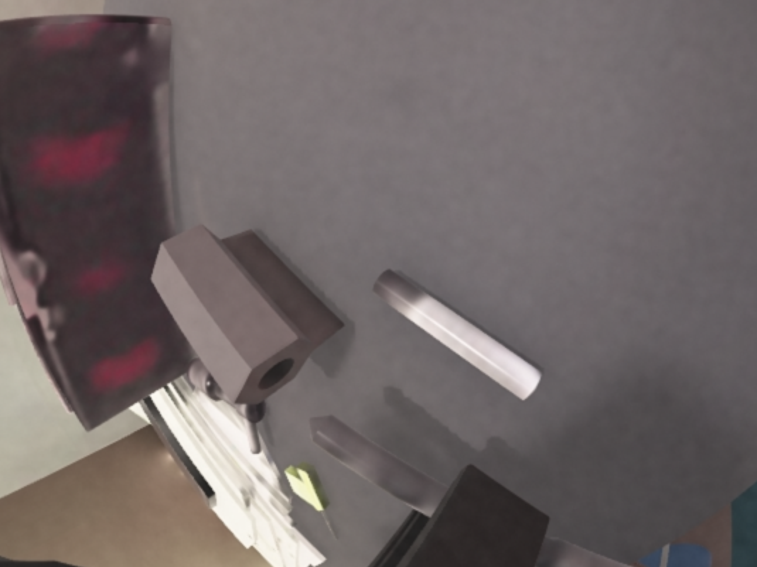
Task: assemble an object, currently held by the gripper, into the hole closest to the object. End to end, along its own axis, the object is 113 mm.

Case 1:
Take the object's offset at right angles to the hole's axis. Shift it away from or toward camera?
Away
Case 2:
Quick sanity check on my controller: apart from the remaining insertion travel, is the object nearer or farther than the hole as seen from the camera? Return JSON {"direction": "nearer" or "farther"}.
{"direction": "nearer"}
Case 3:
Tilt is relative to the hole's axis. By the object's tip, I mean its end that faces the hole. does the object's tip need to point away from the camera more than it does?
yes
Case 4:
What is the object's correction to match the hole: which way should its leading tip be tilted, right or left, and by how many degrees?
Right, 11 degrees
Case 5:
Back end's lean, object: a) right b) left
a
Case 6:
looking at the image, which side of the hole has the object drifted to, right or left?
left
